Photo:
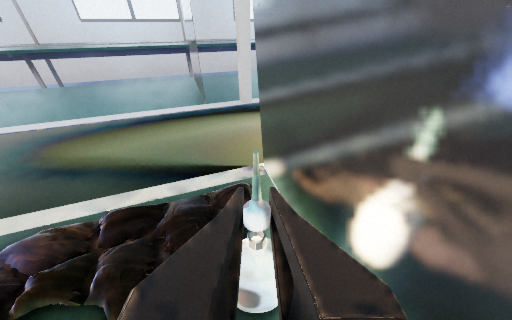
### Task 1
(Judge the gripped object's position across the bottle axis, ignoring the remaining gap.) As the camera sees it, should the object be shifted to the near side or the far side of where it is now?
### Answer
the far side
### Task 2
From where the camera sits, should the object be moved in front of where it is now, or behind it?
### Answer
behind
